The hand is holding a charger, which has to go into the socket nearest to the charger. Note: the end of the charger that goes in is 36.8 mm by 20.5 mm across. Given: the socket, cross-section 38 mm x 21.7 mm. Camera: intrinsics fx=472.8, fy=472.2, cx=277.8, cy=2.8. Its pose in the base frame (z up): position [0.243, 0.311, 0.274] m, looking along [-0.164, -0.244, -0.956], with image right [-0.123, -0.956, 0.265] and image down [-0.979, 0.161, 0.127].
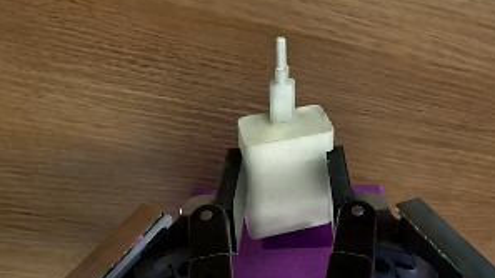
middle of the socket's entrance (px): [302, 232]
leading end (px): [286, 229]
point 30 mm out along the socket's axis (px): [301, 170]
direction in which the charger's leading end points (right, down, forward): [0.02, 0.93, 0.36]
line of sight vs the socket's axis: 56°
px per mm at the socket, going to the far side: 1.4
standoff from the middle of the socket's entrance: 2.7 mm
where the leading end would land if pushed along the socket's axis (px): [287, 235]
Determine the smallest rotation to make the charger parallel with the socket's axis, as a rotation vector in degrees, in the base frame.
[1, 13, -4]
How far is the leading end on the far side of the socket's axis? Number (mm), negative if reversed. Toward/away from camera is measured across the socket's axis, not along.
-1.7
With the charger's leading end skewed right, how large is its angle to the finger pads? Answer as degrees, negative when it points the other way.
-1
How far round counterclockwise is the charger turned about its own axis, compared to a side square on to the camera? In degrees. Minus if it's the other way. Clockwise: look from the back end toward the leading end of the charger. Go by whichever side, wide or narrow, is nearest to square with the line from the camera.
14
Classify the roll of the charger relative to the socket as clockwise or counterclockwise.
counterclockwise
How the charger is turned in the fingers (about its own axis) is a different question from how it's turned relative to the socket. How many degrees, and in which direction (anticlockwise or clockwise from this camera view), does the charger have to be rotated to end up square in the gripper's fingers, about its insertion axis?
15°, clockwise
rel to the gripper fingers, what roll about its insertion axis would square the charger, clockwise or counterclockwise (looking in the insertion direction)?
clockwise
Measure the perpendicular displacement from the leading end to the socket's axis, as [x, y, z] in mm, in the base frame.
[-0.7, -7.1, 0.4]
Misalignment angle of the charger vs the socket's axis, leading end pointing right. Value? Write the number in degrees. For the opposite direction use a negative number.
0
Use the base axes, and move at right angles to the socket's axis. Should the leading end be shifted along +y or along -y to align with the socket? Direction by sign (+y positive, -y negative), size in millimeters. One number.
-7.1
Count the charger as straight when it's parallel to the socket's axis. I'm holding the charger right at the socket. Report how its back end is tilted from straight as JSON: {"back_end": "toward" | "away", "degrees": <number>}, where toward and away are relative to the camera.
{"back_end": "toward", "degrees": 13}
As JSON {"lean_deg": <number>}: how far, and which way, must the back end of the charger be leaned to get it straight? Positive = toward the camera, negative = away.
{"lean_deg": -13}
